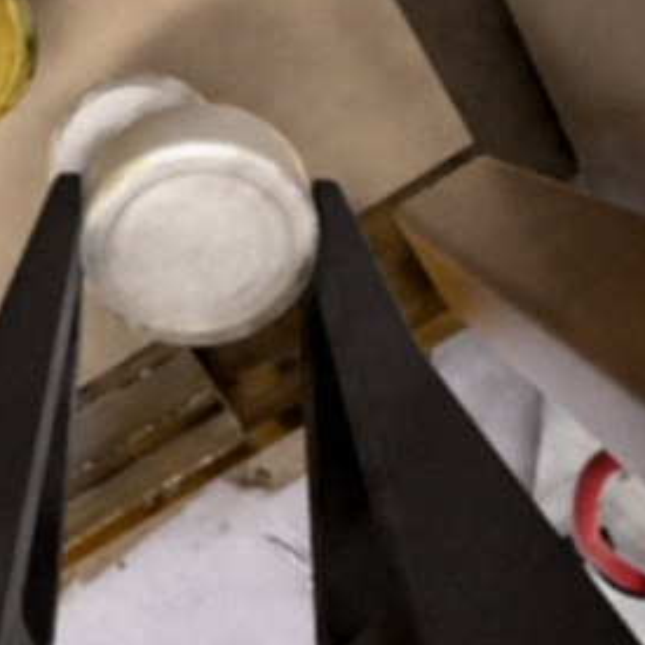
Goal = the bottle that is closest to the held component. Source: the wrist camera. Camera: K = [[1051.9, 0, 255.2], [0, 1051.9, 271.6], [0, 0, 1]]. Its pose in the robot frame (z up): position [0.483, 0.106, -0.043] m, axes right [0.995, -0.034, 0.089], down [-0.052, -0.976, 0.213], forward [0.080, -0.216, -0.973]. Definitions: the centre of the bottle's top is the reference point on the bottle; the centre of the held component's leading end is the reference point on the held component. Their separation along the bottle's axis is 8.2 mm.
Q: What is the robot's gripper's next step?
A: Tilt the held component's back end 23.3° toward the top of the picture, pivoting on its leading end. Shift the held component 8.2 mm to the left and 3.7 mm toward the top of the picture. Then guide it straight on.

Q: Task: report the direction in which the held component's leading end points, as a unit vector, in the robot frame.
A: [0.02, 0.40, -0.92]

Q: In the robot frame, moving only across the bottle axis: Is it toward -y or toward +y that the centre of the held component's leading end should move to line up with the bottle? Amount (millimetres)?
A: 4.0 mm +y

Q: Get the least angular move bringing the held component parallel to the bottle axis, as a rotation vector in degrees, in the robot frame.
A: [-23, 1, 0]

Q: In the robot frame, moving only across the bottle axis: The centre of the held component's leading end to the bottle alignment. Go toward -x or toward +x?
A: -x

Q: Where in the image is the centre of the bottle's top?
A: [138, 172]

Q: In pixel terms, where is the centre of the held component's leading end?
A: [196, 205]

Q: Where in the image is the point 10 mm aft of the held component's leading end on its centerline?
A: [198, 245]

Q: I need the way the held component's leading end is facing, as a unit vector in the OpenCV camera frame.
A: [-0.07, -0.58, 0.81]

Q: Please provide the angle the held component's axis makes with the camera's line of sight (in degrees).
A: 32.0

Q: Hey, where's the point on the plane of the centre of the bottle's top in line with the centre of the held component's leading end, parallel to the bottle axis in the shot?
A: [194, 197]
